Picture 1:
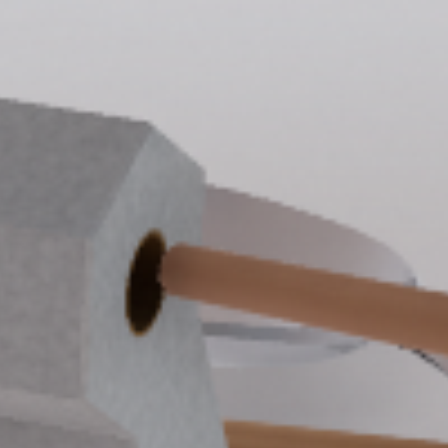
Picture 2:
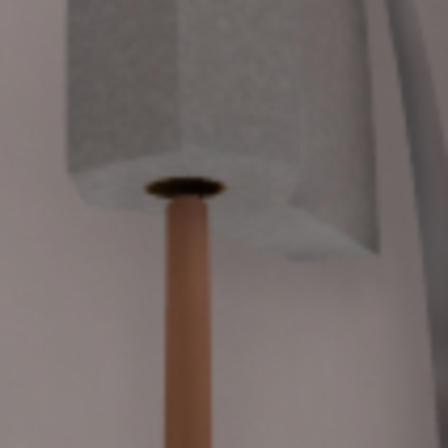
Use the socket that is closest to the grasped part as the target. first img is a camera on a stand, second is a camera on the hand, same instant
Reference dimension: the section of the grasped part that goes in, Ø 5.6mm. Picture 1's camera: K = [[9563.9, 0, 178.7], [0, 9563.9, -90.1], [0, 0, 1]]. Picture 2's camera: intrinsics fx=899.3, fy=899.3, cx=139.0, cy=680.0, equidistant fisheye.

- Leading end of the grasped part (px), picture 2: (187, 198)
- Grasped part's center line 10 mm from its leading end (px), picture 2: (187, 285)
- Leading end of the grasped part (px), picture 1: (167, 267)
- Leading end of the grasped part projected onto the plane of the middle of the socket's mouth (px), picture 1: (148, 264)
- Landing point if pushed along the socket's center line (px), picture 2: (187, 184)
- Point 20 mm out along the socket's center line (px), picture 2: (188, 359)
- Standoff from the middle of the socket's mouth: 2 mm
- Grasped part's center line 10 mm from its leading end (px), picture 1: (275, 289)
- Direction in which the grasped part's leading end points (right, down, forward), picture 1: [-0.91, -0.17, 0.37]
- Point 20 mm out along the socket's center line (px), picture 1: (366, 319)
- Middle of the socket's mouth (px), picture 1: (146, 283)
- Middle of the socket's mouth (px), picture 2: (185, 188)
